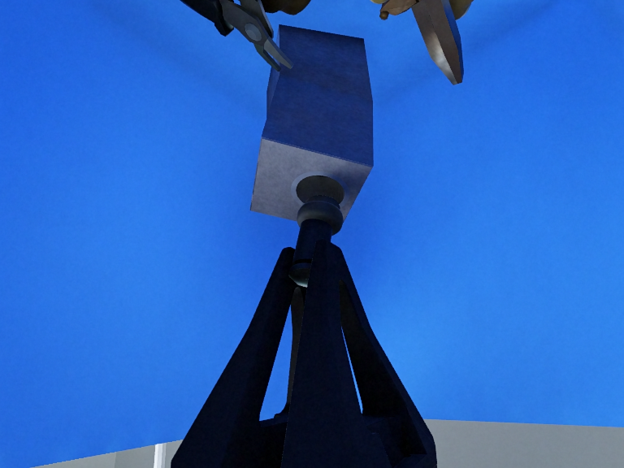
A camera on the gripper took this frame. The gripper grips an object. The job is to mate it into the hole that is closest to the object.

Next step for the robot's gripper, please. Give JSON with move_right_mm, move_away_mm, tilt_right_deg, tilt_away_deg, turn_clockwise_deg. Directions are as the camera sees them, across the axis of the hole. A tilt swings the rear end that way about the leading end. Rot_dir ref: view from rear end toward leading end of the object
{"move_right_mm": -1.6, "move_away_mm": 2.0, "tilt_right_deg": 1, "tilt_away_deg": 0, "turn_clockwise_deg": 0}

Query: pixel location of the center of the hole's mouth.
(320, 192)

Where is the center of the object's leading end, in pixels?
(322, 204)

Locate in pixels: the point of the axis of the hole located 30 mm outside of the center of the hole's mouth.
(313, 249)

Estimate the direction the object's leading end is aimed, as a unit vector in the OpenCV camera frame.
[0.13, -0.80, 0.59]

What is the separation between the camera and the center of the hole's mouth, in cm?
15.2 cm

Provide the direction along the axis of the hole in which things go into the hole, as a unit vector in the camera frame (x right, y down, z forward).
[0.10, -0.80, 0.59]

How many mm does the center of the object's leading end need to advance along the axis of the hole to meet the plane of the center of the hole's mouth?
8.6 mm

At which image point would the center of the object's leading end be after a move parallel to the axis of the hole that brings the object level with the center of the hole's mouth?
(324, 190)
